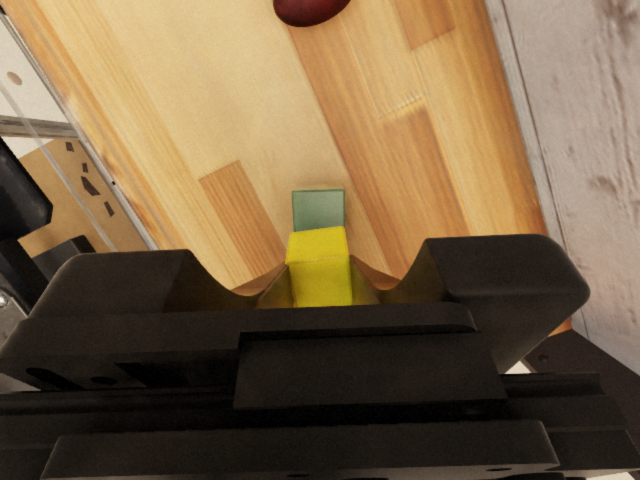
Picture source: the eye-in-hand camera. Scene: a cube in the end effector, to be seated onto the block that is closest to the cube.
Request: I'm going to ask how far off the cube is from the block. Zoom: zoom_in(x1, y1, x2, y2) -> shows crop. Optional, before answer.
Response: zoom_in(230, 120, 450, 340)
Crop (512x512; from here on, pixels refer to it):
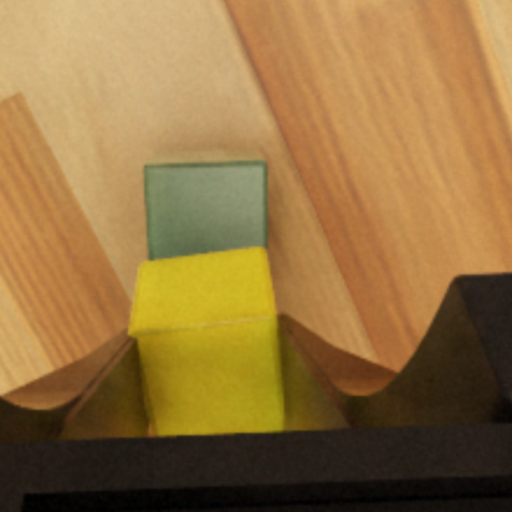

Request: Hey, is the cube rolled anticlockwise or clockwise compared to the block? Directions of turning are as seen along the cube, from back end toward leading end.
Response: anticlockwise

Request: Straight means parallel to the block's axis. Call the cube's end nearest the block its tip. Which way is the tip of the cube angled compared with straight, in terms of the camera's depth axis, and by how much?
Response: Toward the camera, 14°

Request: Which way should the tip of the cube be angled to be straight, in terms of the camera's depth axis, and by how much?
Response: Away from the camera, 14°

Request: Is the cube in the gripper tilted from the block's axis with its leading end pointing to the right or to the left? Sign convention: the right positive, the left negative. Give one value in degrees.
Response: 1

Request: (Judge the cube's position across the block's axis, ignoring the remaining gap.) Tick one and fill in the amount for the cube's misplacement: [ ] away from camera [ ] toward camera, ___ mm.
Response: Away from camera, 1.6 mm

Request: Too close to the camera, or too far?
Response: Too far.

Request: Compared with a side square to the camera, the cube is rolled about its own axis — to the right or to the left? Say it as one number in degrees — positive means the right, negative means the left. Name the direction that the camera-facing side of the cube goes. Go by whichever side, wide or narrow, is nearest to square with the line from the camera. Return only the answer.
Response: -7
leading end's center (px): (210, 308)
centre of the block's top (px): (209, 284)
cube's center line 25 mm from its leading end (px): (211, 373)
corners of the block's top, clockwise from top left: (141, 164), (268, 160), (270, 394), (155, 398)
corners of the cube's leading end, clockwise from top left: (138, 260), (265, 243), (278, 353), (161, 367)
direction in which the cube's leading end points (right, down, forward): [-0.01, -0.49, 0.87]
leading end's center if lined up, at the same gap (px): (209, 302)
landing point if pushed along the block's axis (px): (210, 290)
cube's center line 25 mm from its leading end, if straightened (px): (212, 347)
